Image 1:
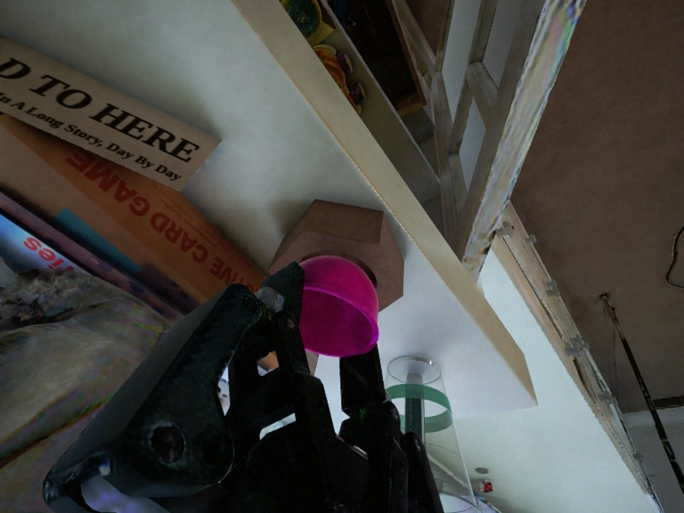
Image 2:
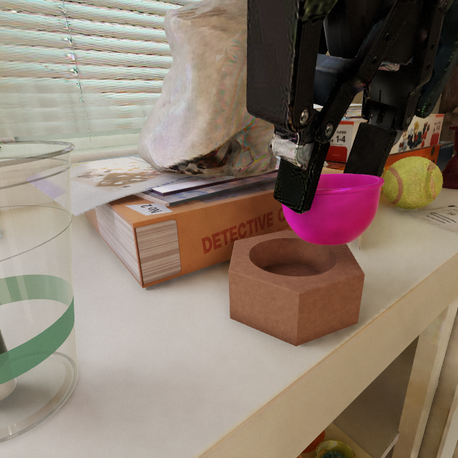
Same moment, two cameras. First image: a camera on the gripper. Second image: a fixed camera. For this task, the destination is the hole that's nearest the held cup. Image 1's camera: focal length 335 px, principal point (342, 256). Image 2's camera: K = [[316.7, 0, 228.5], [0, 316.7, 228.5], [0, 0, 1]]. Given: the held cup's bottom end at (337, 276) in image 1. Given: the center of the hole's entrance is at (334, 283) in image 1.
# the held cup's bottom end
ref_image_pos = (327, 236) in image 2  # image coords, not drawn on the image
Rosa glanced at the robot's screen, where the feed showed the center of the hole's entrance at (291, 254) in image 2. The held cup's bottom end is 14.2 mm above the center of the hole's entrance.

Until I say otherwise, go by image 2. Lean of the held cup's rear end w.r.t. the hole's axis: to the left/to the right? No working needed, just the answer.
left
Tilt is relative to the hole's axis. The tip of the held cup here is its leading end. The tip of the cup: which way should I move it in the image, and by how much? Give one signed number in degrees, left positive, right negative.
4°
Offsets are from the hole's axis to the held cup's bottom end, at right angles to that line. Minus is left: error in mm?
21 mm
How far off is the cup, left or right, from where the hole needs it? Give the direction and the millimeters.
21 mm right
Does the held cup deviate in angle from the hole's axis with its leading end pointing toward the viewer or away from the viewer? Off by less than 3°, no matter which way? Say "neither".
toward
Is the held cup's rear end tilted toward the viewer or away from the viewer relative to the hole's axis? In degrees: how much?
away, 4°
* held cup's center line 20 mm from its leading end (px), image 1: (328, 303)
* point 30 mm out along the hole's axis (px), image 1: (325, 319)
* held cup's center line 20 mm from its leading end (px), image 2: (328, 204)
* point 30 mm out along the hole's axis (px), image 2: (294, 210)
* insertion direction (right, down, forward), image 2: [0.03, 0.93, 0.36]
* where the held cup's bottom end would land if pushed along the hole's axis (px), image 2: (326, 257)
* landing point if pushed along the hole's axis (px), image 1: (341, 260)
